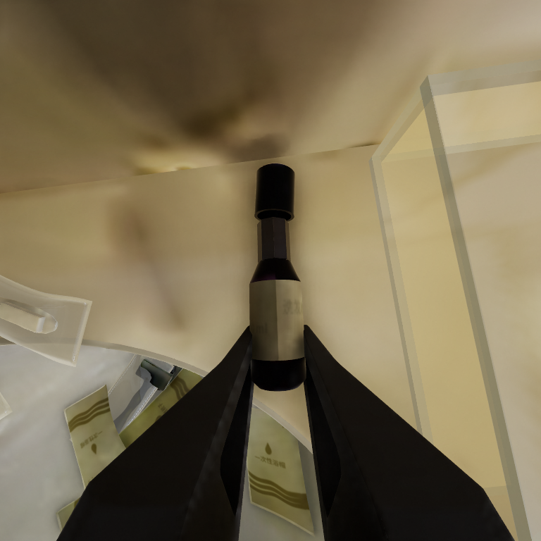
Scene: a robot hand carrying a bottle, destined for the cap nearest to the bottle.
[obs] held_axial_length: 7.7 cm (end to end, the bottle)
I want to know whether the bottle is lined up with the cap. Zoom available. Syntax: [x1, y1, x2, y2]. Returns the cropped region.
[200, 200, 360, 360]
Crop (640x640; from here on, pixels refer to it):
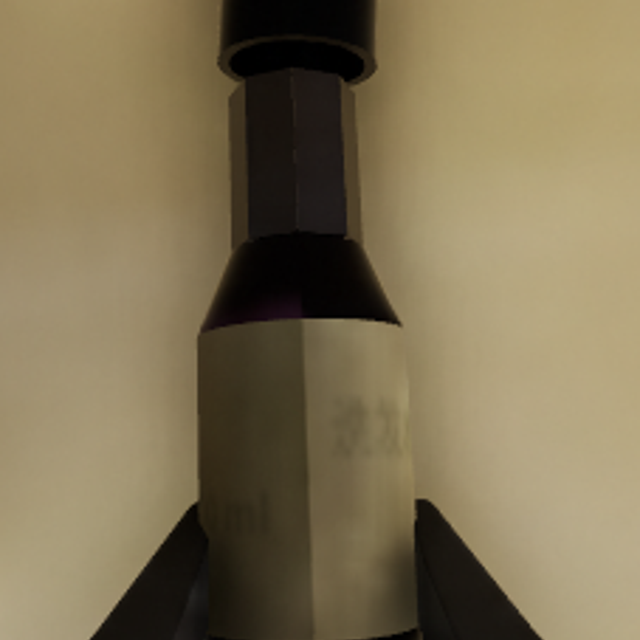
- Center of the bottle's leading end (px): (291, 96)
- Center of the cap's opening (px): (296, 66)
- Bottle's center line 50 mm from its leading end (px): (305, 487)
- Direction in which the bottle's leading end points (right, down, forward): [-0.03, -0.98, 0.22]
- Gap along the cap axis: 0.004 m
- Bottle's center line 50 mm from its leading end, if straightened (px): (279, 484)
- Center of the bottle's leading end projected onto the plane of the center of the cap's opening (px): (292, 65)
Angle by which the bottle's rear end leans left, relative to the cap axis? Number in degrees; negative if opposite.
-4
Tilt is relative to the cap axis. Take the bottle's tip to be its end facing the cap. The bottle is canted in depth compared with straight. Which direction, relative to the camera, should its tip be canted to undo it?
Toward the camera
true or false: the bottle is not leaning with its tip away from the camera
false
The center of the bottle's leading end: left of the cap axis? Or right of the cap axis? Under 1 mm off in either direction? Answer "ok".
ok
